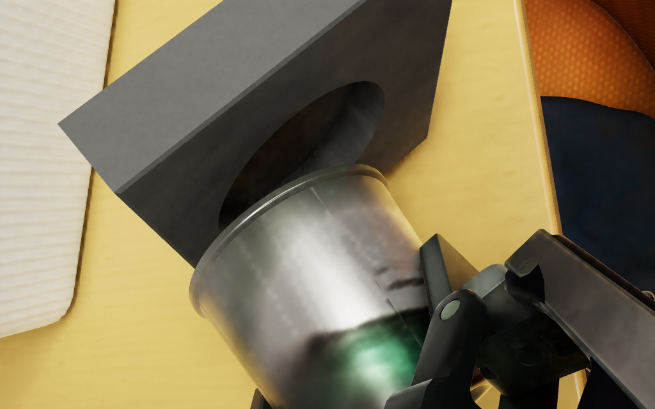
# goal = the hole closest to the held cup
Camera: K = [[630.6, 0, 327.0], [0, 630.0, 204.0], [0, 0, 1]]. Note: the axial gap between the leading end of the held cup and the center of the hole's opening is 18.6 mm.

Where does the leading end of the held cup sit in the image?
(293, 246)

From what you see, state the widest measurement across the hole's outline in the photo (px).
217 px

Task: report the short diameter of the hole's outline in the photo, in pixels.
80 px

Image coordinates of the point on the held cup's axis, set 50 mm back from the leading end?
(391, 387)

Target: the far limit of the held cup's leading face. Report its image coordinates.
(324, 275)

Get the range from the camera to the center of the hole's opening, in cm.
20.2 cm

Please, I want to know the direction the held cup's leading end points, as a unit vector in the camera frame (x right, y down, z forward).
[-0.54, -0.71, 0.44]

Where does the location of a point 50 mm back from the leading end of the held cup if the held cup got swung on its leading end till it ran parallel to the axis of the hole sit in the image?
(410, 375)

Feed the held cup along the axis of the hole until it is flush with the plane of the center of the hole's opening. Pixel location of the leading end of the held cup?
(254, 203)

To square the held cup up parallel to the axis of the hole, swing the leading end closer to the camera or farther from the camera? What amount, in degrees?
Closer, 8.9°

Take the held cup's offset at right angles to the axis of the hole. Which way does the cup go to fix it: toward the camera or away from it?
Away from the camera, 7 mm.

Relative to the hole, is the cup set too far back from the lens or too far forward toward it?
Too far forward toward the lens, 7 mm.
